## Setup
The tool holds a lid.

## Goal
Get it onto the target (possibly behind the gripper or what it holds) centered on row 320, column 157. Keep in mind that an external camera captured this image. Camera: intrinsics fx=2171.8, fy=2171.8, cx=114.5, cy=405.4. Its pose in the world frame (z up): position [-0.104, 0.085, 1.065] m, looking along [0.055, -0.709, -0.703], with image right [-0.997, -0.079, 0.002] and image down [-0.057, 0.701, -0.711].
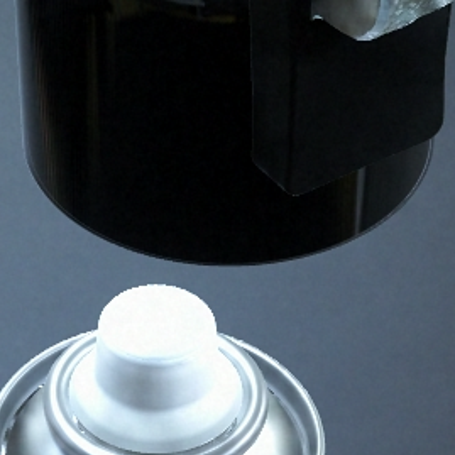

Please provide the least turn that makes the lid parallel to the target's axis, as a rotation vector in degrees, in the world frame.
[1, -1, 0]

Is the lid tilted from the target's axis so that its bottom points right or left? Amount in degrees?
1° right

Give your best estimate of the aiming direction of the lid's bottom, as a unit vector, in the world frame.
[-0.02, -0.02, -1.00]

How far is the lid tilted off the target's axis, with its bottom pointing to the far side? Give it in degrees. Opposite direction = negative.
+1

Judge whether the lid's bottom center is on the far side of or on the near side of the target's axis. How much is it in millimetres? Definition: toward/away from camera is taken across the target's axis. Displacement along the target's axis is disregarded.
1 mm to the near side

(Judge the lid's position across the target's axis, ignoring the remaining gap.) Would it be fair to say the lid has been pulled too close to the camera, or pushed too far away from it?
pulled

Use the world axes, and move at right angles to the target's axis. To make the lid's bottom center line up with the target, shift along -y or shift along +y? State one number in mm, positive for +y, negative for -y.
-1

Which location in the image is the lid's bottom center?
(227, 129)

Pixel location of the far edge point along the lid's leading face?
(229, 8)

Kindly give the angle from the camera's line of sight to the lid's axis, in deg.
51

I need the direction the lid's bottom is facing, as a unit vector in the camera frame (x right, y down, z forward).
[0.02, 0.70, 0.72]

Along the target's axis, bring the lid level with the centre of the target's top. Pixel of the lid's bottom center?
(217, 326)
